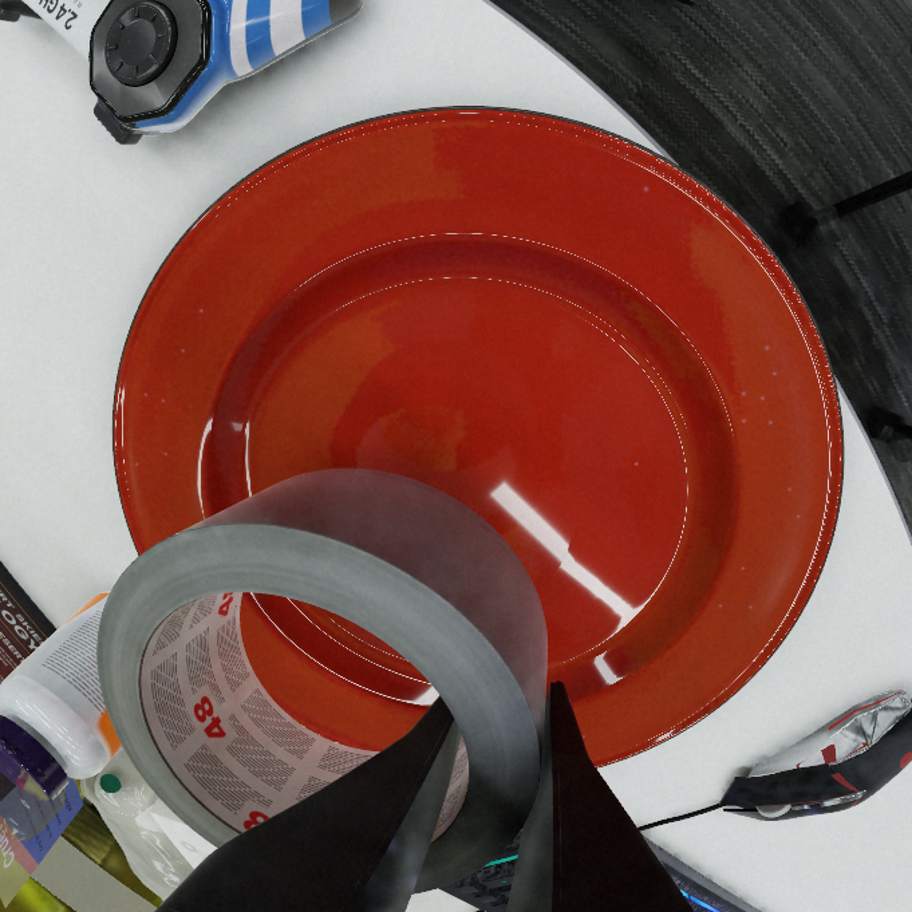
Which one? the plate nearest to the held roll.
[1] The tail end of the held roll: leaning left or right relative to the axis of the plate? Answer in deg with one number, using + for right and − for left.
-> -5
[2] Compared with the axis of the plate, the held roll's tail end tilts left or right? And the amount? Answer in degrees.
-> 5° left
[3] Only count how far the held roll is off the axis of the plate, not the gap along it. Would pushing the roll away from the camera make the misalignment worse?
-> Yes
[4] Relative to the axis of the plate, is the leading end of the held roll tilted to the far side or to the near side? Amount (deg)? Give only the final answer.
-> 13° to the far side
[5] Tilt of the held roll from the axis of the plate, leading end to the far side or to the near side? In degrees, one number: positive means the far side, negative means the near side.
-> 13
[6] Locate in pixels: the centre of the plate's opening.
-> [452, 554]
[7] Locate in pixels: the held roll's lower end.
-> [359, 648]
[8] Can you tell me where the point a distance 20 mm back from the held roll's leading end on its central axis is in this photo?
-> [333, 686]
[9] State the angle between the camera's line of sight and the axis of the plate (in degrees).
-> 35
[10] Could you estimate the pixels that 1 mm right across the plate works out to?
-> 3.1
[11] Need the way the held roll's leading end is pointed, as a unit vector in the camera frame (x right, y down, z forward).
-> [0.36, -0.11, 0.92]
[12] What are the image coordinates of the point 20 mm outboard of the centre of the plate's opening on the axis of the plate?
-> [442, 593]
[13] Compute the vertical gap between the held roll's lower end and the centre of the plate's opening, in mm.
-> 36.9
